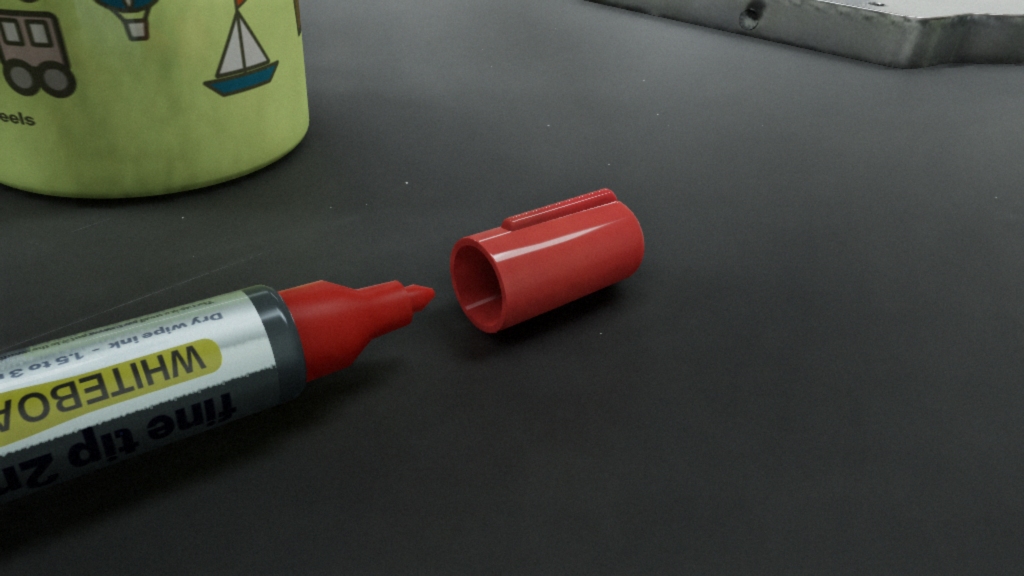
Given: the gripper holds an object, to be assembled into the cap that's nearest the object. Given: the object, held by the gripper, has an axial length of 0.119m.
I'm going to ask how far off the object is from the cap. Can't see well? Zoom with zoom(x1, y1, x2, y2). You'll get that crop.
zoom(270, 110, 600, 440)
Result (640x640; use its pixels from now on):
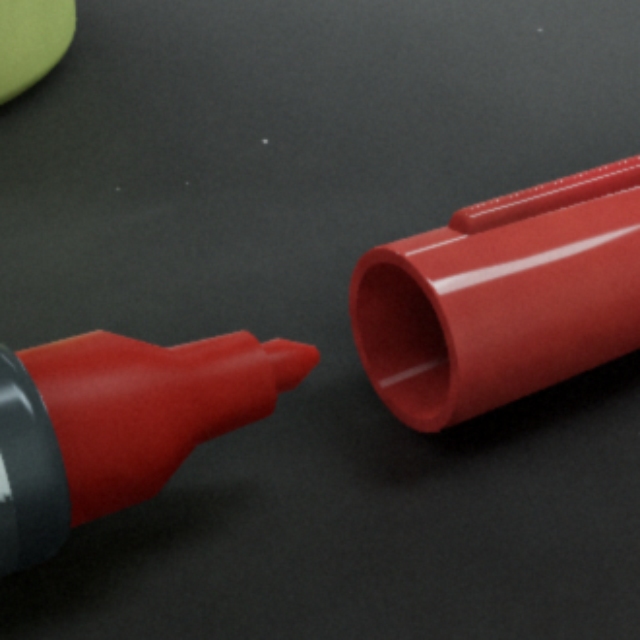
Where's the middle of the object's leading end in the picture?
(318, 353)
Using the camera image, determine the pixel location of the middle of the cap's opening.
(401, 341)
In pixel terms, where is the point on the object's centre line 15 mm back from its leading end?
(160, 403)
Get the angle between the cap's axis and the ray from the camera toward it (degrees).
61
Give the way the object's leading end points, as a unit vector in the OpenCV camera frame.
[0.80, -0.27, 0.53]
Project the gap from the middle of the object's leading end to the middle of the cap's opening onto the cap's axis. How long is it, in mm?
9.7 mm
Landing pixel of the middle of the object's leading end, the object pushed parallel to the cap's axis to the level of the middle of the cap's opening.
(410, 322)
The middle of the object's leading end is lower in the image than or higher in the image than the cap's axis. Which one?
higher
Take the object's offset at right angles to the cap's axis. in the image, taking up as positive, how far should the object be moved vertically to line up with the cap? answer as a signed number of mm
-1.4 mm
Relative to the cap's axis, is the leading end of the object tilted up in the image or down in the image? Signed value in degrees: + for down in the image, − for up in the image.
1
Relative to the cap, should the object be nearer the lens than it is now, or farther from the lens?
Farther
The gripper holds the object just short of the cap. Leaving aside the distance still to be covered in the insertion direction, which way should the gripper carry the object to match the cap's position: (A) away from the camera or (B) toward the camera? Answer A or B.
A
